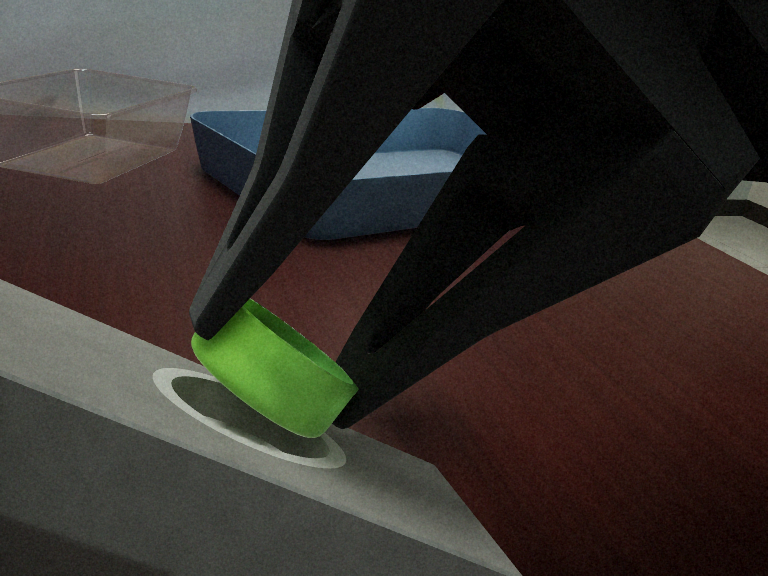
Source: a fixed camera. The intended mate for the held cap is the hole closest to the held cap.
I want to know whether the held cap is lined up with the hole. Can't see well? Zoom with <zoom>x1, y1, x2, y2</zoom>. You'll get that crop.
<zoom>80, 180, 420, 520</zoom>
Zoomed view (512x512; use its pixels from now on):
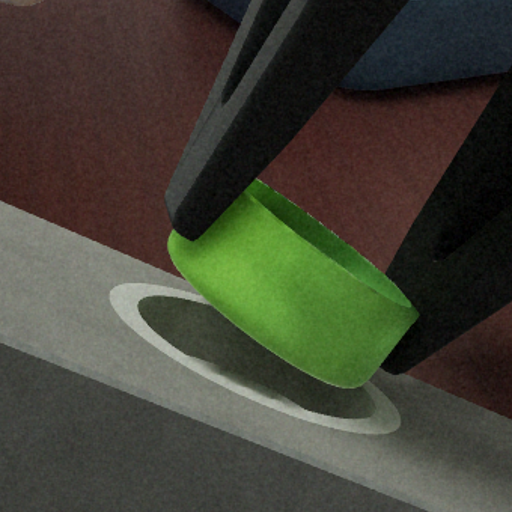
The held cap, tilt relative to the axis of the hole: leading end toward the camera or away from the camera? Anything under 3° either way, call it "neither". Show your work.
Leading end at [262, 317]
10 mm back along its center line: [310, 254]
If it were straight, that would be at [297, 246]
The difference has a component of 0.3 px away from the camera
At about 1.18 px/mm, that's 0.3 / 1.18 = 0.3 mm
Its tail end leans asin(0.3 / 10) = 2° that way, so its leading end points toward the camera
So: neither
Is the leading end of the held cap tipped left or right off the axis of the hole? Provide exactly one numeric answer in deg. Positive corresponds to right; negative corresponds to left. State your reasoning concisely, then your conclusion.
Leading end at [262, 317]
10 mm back along its center line: [310, 254]
If it were straight, that would be at [297, 246]
The difference has a component of 16.1 px right
At about 7.96 px/mm, that's 16.1 / 7.96 = 2.0 mm
Its tail end leans asin(2.0 / 10) = 12° that way, so its leading end points left
So: -12
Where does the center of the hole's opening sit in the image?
[259, 354]
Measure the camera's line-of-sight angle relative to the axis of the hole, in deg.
76°
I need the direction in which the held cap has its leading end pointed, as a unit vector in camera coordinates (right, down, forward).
[-0.61, 0.79, -0.03]
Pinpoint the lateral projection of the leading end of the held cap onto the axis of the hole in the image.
[273, 325]
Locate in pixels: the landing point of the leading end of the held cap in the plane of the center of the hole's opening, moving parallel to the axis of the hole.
[247, 346]
